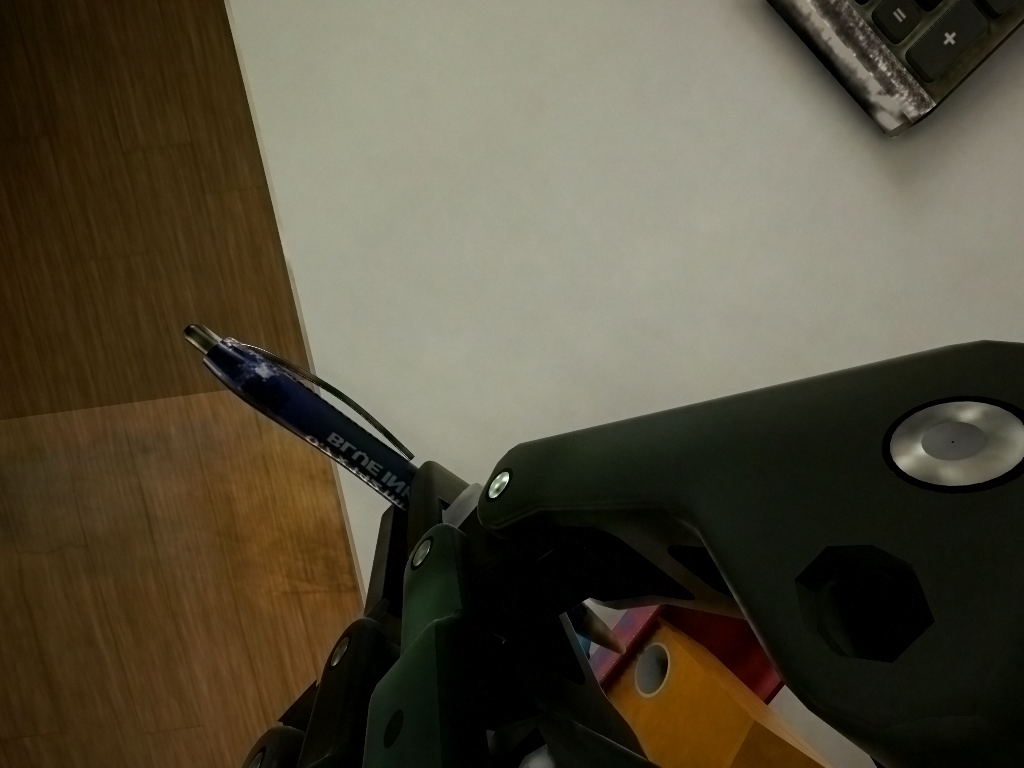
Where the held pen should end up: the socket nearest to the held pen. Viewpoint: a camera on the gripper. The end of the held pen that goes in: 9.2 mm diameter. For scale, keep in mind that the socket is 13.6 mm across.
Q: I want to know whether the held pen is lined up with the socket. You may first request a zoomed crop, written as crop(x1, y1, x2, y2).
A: crop(560, 560, 710, 710)
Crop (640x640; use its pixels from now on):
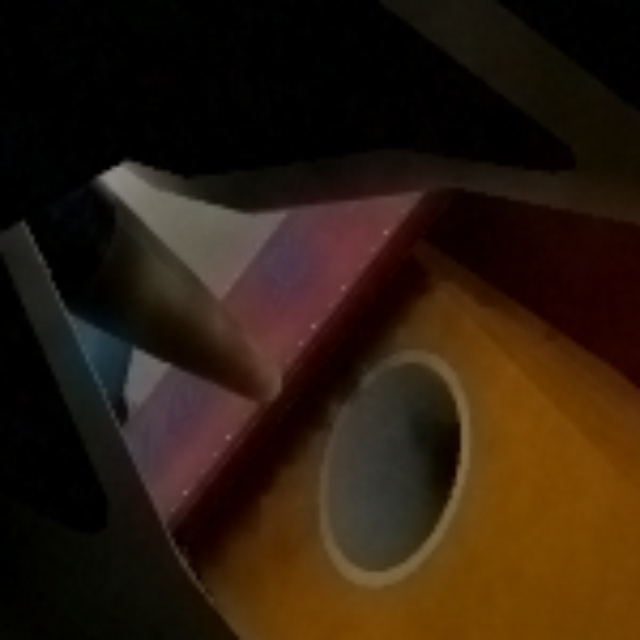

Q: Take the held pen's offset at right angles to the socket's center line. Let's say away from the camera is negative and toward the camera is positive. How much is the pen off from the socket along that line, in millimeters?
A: +1.5 mm

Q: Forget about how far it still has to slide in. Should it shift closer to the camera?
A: No

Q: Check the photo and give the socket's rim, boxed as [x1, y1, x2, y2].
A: [326, 363, 460, 572]

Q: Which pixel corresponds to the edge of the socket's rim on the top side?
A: (430, 367)

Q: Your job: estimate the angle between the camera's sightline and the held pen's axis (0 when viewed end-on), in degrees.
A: 50

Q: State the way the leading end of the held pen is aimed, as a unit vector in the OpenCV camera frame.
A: [0.75, 0.64, 0.18]

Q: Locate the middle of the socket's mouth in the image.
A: (391, 463)

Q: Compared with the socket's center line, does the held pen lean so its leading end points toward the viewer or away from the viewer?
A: Away

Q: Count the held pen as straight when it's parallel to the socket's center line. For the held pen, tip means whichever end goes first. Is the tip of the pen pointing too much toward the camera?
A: No

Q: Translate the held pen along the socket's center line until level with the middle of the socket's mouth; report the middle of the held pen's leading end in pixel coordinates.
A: (402, 475)

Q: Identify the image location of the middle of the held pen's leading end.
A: (269, 385)
